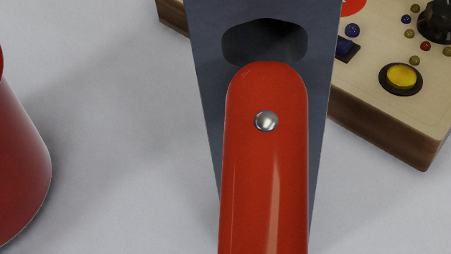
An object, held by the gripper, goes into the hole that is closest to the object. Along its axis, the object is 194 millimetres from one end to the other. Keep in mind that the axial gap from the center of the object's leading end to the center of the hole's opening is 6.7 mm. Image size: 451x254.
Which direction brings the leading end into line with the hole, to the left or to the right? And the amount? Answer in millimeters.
left, 0.4 mm
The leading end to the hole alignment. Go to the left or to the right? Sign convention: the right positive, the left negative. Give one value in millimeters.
-0.4
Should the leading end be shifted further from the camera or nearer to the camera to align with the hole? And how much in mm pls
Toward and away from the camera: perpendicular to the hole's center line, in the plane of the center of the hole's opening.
further, 0.4 mm
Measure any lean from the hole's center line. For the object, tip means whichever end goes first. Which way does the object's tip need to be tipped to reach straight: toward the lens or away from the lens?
Away from the lens, by 9°.
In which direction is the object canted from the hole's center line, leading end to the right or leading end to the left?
right
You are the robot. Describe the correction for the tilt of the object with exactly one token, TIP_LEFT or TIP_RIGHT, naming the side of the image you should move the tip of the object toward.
TIP_LEFT
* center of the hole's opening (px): [264, 45]
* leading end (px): [267, 64]
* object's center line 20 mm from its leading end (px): [265, 146]
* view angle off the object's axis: 56°
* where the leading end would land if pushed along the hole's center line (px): [266, 43]
